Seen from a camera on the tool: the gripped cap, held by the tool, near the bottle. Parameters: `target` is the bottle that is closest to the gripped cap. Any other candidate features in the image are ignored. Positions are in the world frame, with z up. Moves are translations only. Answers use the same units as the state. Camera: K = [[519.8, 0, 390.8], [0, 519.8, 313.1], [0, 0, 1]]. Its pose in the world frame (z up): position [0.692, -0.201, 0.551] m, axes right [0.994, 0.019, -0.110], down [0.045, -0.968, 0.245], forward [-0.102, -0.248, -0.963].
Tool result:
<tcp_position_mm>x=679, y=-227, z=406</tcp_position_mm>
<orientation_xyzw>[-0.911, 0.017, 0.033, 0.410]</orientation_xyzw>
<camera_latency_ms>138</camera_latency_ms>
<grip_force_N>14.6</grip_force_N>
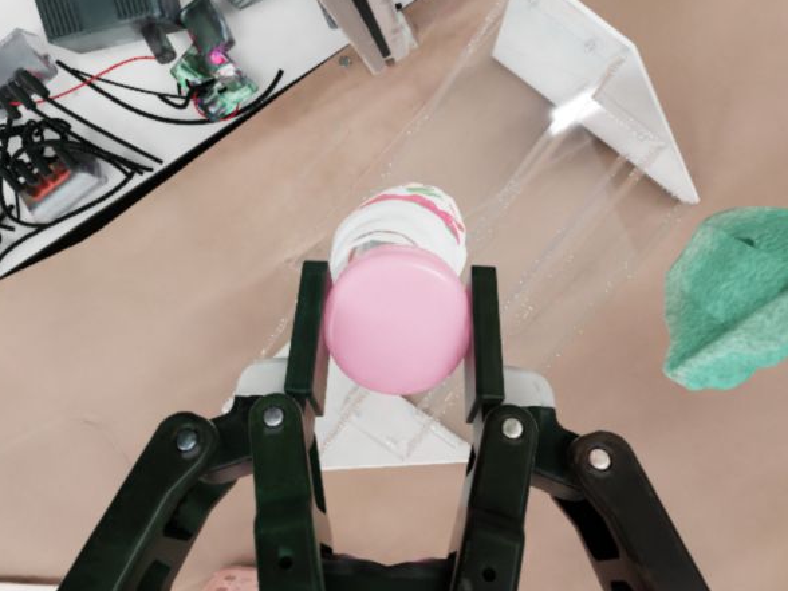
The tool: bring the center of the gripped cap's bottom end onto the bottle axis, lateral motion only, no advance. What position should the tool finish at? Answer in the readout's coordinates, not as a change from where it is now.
x=670, y=-225, z=406
